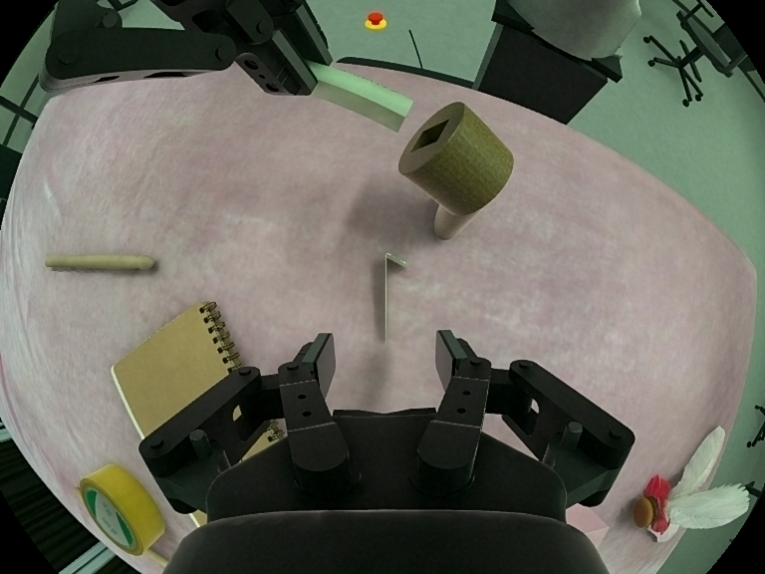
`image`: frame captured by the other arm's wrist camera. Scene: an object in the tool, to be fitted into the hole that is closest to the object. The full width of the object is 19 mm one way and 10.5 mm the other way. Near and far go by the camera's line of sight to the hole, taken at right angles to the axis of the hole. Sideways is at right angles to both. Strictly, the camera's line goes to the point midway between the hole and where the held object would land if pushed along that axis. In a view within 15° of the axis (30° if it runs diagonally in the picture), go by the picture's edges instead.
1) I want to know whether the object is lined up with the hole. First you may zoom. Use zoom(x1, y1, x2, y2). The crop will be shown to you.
zoom(300, 20, 500, 220)
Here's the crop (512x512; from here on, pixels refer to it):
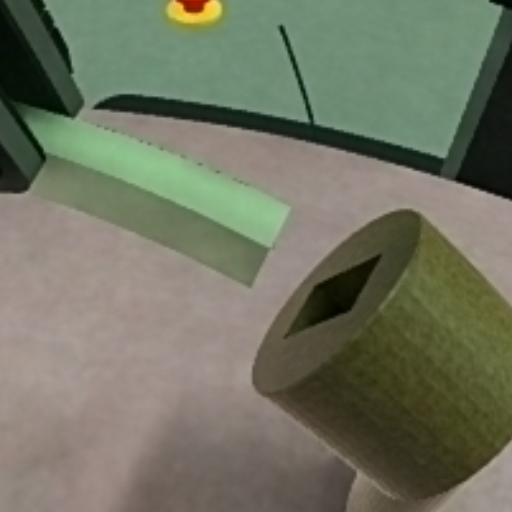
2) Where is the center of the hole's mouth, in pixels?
[331, 296]
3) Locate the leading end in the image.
[269, 248]
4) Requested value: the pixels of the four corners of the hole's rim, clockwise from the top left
[314, 285], [383, 252], [350, 310], [282, 339]
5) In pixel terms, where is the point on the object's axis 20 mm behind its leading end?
[168, 206]
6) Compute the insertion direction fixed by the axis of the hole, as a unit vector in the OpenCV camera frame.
[0.78, 0.43, 0.45]
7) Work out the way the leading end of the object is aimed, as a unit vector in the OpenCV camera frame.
[0.91, 0.37, 0.17]
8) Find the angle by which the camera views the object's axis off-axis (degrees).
89
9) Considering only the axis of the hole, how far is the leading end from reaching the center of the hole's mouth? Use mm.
17 mm
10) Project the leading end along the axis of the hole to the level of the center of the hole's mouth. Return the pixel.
[338, 304]
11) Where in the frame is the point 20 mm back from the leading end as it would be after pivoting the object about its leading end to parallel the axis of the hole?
[182, 183]
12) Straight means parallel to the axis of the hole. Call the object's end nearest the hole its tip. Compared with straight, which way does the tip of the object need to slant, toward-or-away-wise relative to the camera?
Away from the camera
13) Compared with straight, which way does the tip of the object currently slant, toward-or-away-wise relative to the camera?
Toward the camera
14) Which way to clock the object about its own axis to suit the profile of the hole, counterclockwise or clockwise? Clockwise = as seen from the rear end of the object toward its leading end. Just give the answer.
Counterclockwise
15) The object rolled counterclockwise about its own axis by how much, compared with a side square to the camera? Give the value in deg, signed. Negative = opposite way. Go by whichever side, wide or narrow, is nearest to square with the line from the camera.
28
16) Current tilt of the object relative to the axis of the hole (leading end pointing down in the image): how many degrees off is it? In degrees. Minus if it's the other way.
-14
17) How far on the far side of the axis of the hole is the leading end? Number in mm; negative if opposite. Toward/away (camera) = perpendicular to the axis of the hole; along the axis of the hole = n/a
-7
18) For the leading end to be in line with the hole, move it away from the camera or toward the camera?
Away
